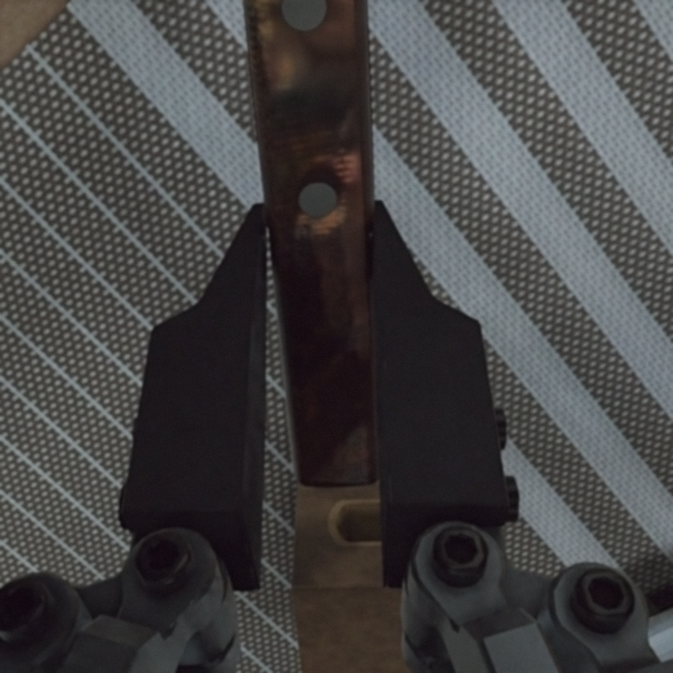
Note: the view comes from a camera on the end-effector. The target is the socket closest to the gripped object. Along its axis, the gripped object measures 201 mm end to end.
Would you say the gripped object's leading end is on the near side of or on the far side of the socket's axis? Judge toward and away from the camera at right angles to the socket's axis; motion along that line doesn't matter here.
Near side
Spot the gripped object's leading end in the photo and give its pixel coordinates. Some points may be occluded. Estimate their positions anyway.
(338,474)
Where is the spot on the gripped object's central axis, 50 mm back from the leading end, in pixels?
(324,261)
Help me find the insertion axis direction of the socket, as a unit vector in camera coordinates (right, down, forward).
[0.04, 0.80, 0.60]
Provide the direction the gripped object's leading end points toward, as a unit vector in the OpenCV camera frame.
[0.05, 0.80, 0.60]
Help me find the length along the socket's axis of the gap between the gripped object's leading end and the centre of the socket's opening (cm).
1.68 cm
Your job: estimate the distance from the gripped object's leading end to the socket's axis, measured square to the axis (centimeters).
0.84 cm
